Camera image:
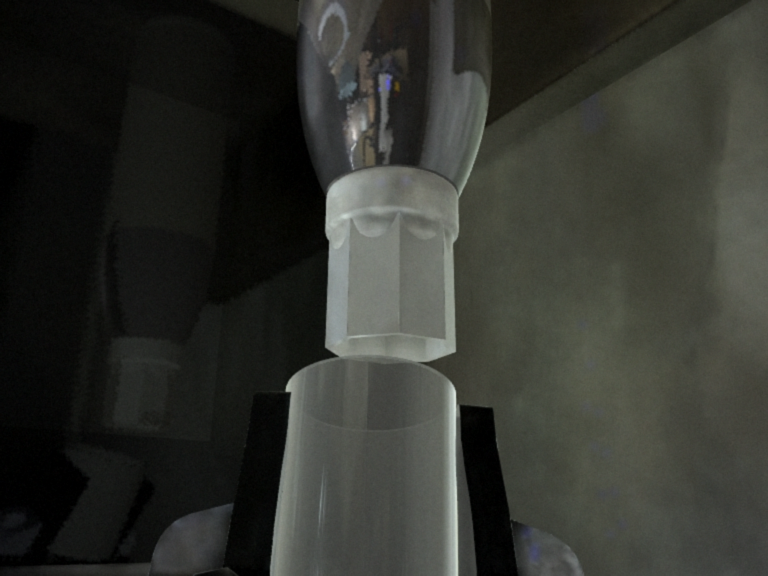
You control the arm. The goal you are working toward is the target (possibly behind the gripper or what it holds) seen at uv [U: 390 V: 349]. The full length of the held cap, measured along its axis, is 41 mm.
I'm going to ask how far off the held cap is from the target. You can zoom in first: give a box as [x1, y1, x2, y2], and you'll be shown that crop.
[190, 166, 600, 576]
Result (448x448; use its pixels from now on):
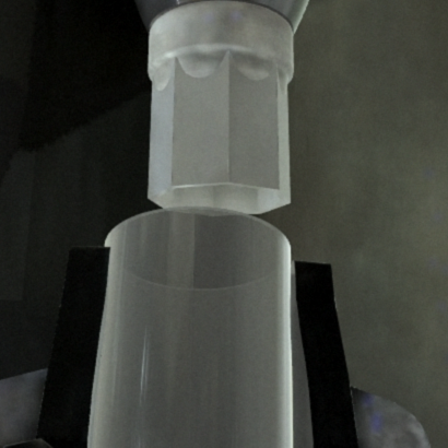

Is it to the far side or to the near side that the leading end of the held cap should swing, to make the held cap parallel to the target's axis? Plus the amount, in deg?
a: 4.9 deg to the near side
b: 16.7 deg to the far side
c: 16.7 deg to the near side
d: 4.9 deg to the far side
c

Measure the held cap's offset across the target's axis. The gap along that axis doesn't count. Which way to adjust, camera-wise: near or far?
Far.

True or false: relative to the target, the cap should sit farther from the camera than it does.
True

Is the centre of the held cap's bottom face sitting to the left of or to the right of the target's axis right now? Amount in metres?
left, 0.0042 m

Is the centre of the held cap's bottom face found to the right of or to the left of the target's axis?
left

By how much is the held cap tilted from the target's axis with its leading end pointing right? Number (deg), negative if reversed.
0.7
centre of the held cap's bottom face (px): (197, 252)
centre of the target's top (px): (219, 200)
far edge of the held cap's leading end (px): (197, 290)
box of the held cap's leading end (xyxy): [104, 206, 290, 290]
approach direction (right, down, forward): [0.01, -0.95, 0.32]
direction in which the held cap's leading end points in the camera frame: [0.02, -0.81, 0.58]
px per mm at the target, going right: 4.7
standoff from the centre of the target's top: 0.0127 m
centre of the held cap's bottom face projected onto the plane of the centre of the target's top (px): (198, 189)
